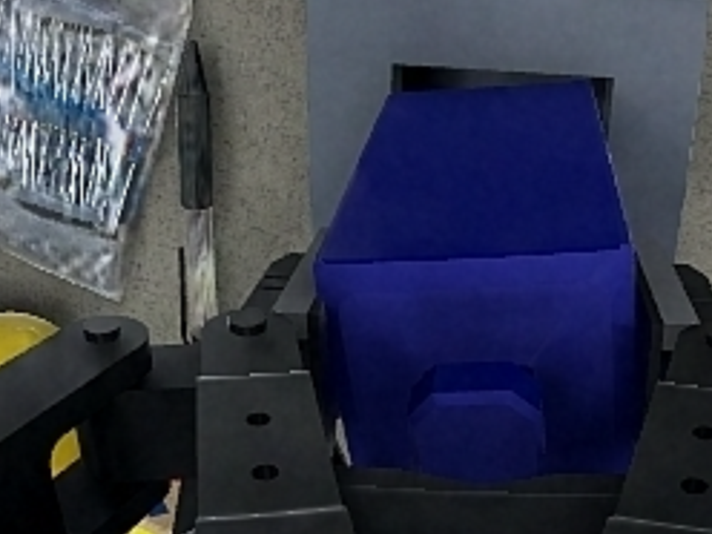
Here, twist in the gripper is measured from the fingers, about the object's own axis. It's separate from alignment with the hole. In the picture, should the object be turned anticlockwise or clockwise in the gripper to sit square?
clockwise
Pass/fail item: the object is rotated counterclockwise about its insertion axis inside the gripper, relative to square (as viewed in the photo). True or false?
True
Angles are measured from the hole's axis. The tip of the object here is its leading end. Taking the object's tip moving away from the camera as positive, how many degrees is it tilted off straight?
2°
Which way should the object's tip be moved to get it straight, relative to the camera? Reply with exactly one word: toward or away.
toward
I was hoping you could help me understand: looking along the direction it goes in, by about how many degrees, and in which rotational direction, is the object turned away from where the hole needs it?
7° counterclockwise
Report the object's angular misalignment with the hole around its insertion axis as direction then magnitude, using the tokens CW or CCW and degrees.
CCW 7
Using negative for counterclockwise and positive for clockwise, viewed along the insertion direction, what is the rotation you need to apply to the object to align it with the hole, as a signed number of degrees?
+7°
